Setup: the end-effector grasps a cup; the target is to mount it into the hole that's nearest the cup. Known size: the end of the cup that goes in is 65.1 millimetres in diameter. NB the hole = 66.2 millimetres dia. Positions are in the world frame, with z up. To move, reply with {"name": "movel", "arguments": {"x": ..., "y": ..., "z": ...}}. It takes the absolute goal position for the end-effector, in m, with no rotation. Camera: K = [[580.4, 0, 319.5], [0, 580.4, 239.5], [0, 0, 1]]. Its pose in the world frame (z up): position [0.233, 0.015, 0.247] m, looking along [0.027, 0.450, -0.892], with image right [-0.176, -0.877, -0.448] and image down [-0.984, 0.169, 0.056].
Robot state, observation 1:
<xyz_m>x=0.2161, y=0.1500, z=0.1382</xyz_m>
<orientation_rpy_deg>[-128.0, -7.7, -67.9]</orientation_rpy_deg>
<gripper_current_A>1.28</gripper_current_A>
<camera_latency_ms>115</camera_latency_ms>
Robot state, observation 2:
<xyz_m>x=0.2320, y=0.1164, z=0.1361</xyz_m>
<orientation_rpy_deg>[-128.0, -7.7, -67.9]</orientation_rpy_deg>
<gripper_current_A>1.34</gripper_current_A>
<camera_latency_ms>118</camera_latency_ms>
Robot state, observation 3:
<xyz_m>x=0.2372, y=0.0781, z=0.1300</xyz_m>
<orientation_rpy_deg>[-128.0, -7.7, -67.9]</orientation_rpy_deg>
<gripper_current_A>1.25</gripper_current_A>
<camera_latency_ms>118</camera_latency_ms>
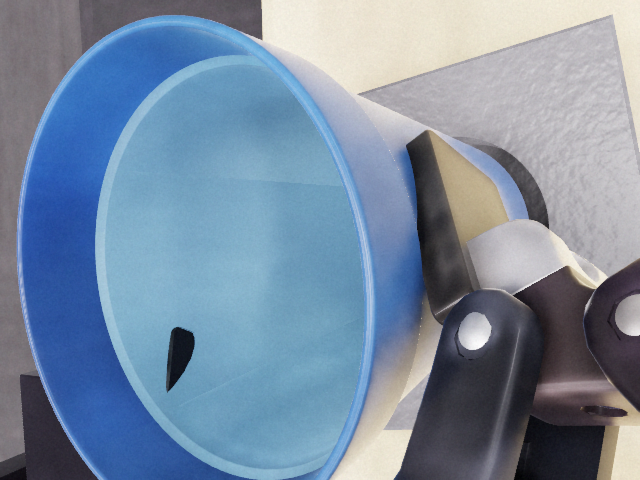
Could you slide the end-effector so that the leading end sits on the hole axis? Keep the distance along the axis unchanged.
{"name": "movel", "arguments": {"x": 0.2376, "y": 0.0789, "z": 0.1300}}
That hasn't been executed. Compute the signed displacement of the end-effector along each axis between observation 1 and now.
x=0.0211, y=-0.0719, z=-0.0082
